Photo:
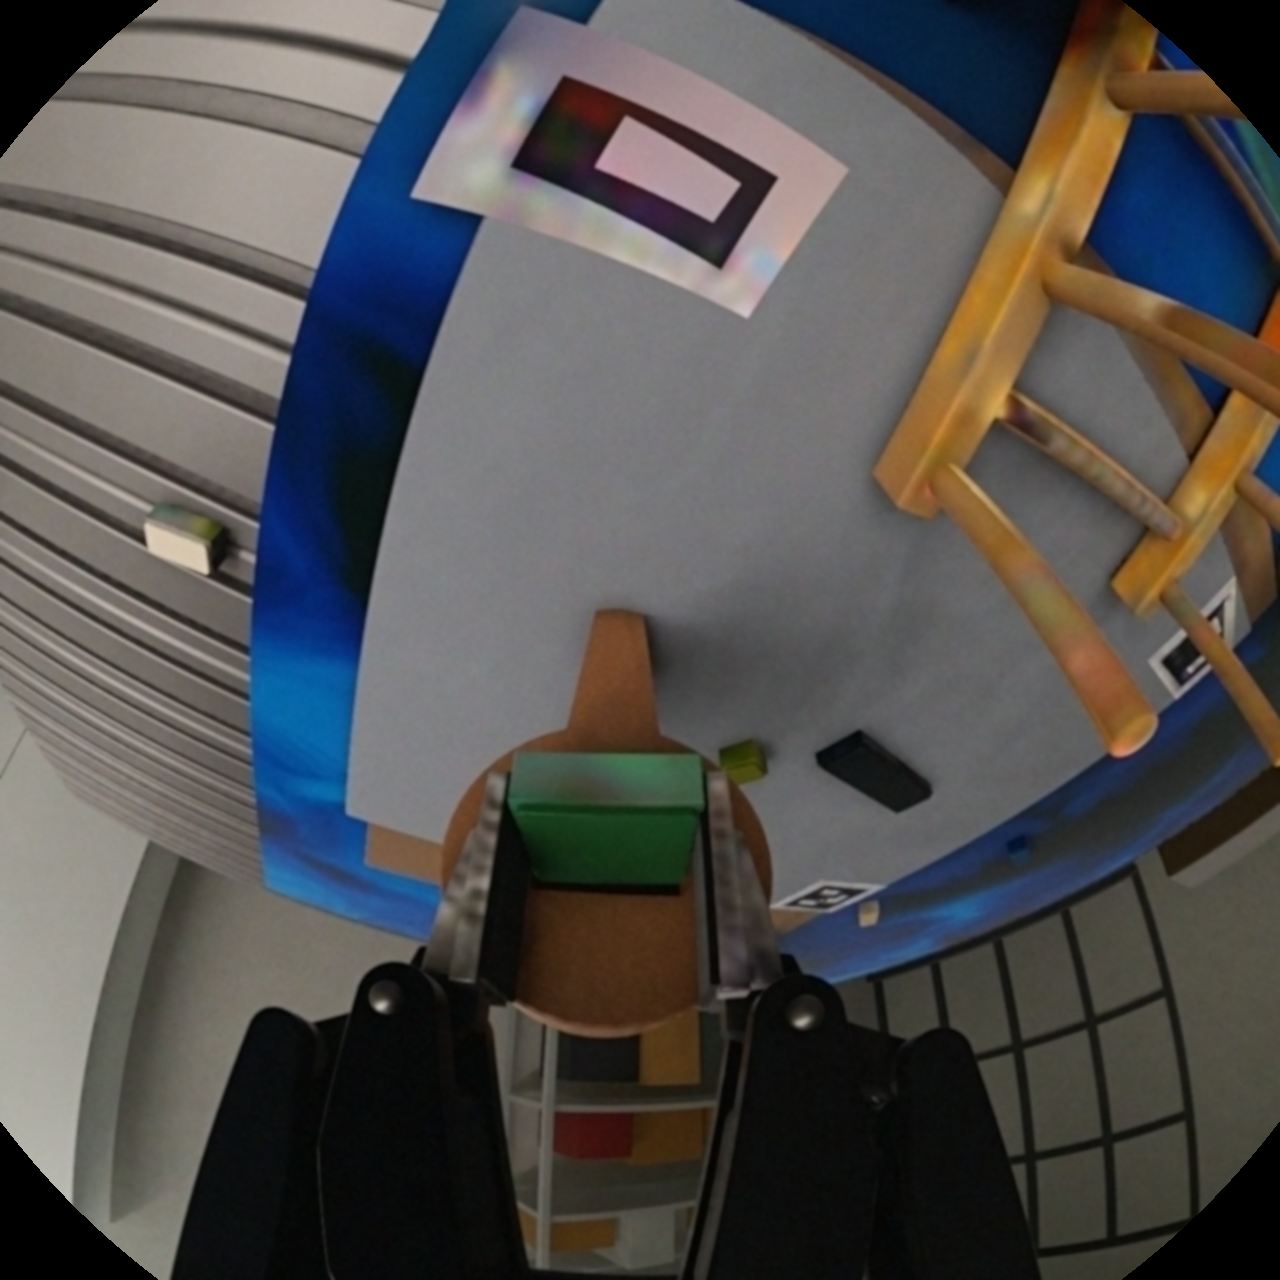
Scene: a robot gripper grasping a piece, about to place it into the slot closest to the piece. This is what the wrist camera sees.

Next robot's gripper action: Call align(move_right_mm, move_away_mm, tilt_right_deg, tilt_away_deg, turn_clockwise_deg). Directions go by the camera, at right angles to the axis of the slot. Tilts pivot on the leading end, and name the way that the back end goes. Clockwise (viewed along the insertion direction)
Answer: align(-0.7, 1.8, 4, -2, 1)

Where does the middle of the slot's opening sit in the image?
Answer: [607, 860]

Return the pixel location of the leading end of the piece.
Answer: [610, 861]

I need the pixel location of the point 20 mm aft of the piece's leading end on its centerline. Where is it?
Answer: [608, 816]

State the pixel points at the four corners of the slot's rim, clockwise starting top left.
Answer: [529, 823], [688, 831], [690, 896], [521, 887]

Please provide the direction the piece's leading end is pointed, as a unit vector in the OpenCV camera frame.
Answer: [-0.02, 0.73, 0.68]

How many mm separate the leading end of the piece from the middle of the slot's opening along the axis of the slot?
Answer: 4 mm

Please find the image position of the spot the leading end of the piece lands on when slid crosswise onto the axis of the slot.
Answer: [608, 853]

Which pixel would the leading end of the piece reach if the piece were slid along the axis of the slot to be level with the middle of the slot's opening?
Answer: [610, 868]
